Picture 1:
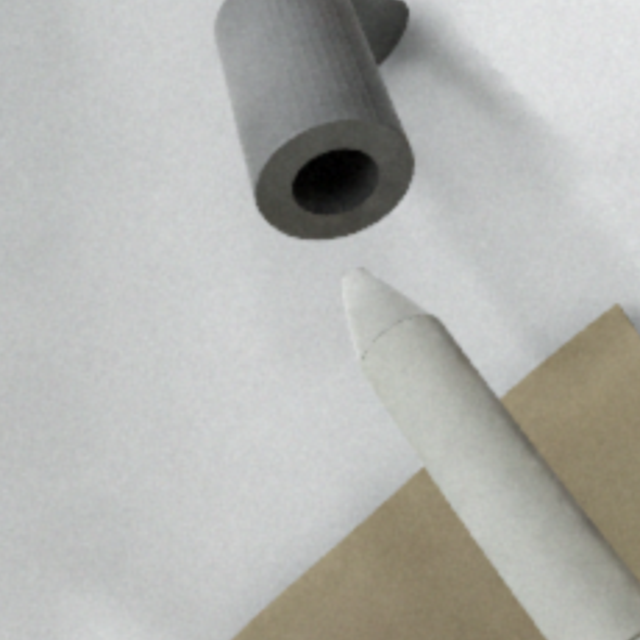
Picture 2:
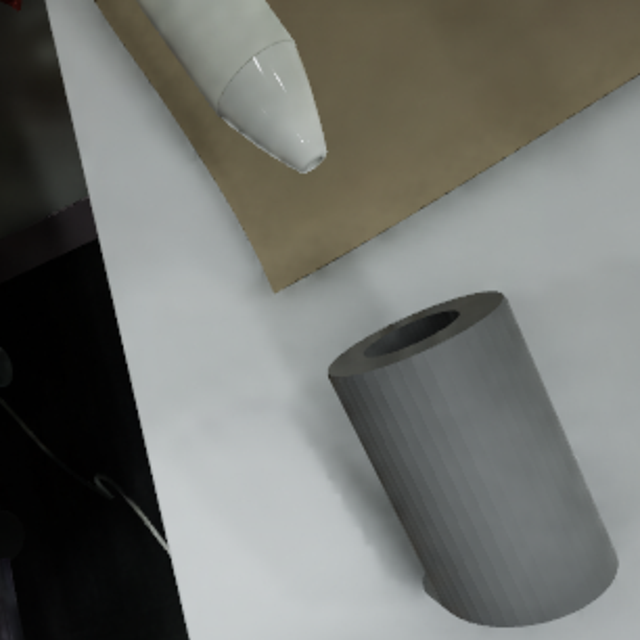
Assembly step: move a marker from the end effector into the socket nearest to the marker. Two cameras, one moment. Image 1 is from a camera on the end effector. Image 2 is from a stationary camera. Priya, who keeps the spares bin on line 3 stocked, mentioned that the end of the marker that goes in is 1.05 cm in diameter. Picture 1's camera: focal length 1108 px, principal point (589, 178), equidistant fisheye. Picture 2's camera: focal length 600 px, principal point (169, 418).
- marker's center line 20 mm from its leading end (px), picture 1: (445, 409)
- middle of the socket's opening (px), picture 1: (335, 182)
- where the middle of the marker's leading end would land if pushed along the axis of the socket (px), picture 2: (404, 354)
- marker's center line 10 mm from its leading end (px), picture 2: (261, 89)
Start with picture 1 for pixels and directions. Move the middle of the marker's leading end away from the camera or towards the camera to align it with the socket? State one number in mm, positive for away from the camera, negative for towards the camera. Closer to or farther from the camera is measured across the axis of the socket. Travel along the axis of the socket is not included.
8.5
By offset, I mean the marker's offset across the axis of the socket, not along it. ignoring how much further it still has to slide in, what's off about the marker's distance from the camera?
it's too close
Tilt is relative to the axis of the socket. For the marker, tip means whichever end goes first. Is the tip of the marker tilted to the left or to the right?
The tip is tilted to the left.
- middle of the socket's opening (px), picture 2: (409, 333)
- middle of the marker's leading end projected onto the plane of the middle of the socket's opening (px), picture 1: (308, 143)
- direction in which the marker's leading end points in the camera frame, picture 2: [0.56, 0.83, -0.07]
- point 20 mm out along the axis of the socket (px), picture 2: (340, 185)
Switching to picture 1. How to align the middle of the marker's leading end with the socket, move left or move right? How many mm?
1.7 mm right
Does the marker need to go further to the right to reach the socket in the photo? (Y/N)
Y
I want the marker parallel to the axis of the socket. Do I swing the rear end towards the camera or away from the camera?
towards
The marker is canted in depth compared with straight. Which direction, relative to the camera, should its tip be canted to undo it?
Away from the camera
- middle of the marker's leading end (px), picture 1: (353, 276)
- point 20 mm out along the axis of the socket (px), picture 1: (375, 294)
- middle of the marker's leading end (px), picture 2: (314, 163)
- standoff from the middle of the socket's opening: 23.1 mm
